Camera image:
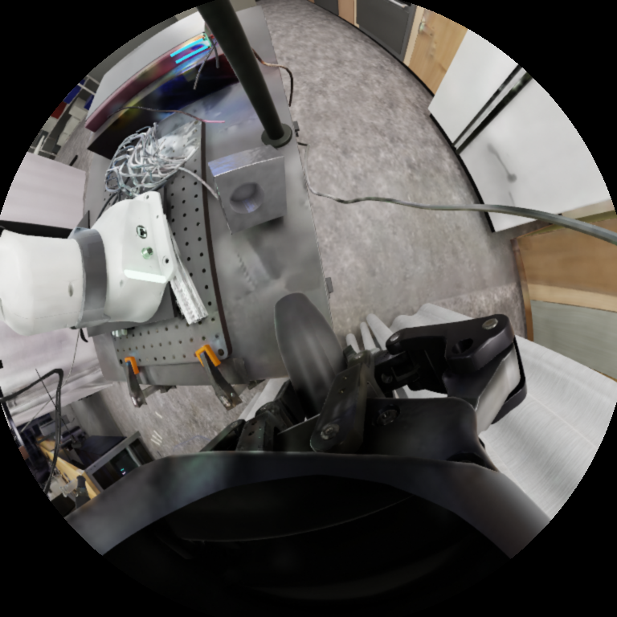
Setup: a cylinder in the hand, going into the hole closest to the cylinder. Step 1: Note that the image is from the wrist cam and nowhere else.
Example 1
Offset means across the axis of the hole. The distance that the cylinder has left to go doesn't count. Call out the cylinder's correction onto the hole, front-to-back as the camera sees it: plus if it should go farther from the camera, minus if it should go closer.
+7.0 mm

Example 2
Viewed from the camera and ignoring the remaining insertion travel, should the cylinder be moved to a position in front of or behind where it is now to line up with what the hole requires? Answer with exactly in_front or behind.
behind

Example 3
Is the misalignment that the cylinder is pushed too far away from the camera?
No

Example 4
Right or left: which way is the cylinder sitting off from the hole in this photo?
left

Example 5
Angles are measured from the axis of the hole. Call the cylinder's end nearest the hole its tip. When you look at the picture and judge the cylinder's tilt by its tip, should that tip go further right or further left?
The tip should go further left.
